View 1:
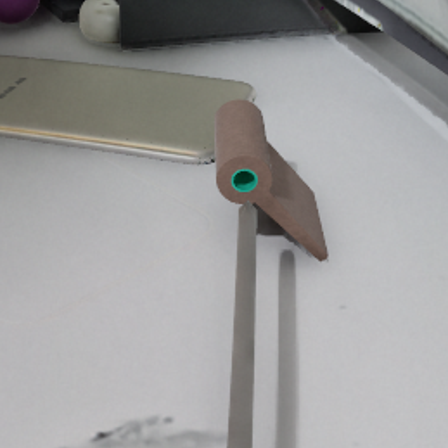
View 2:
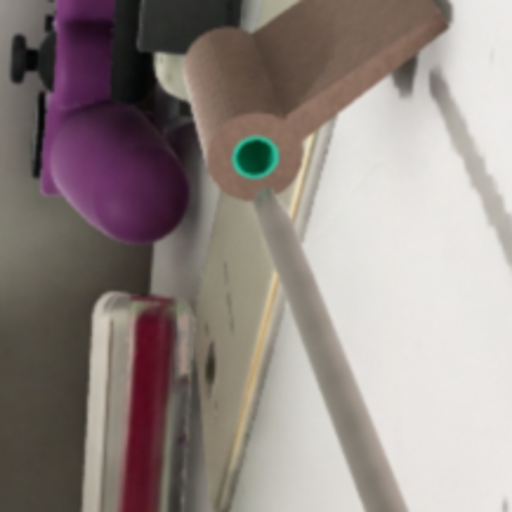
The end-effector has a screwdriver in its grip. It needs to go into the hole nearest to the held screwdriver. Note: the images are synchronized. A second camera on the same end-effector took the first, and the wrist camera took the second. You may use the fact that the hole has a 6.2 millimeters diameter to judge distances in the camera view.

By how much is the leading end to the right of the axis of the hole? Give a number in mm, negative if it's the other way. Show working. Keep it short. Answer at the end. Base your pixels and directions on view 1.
Leading end at [247, 201], hole at [244, 180]
Gap along the axis ≈ 12.3 mm
Pushed straight in, it lands at [245, 178]
Its miss has a component of 1.4 px right
Scale that way ≈ 3.55 px/mm
Offset = 1.4 / 3.55 = 0.4 mm
=> 0.4
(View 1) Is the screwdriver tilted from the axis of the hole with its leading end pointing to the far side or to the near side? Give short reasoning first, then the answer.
If it were straight, the screwdriver would be seen about 31° from end-on
It's seen about 34° from end-on
Its back end leans 34 - 31 = 3° to the far side, so its leading end points to the near side
=> Near side
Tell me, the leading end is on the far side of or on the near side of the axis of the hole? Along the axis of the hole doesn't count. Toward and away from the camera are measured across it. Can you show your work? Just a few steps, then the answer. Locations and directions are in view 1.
View 1: leading end at [247, 201], hole at [244, 180]
View 2: leading end at [262, 188], hole at [255, 157]
Let g be the gap along the axis, d the offset away from view 1's camera, and s the offset to the right in view 1
s ≈ 0.4 mm
In view 1 it looks 5.5 mm out along the axis: 0.5 g + 0.87 d = 5.5
In view 2 it looks -0.5 mm across the axis (right is positive): 0.96 d + 0.29 s = -0.5
Solving: g = 12.1 mm, d = -0.6 mm
=> Near side
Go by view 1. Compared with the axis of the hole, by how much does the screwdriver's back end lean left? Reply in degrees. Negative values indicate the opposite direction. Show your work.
Leading end at [247, 201]
50 mm back along its center line: [244, 330]
If it were straight, that would be at [258, 320]
The difference has a component of 15.2 px left
At about 4.59 px/mm, that's 15.2 / 4.59 = 3.3 mm
Its back end leans asin(3.3 / 50) = 4° that way, so its leading end points right
=> 4
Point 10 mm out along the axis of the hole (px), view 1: [246, 198]
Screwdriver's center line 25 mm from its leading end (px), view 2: [295, 276]
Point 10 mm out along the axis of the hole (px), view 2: [264, 184]
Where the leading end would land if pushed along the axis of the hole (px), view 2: [251, 155]
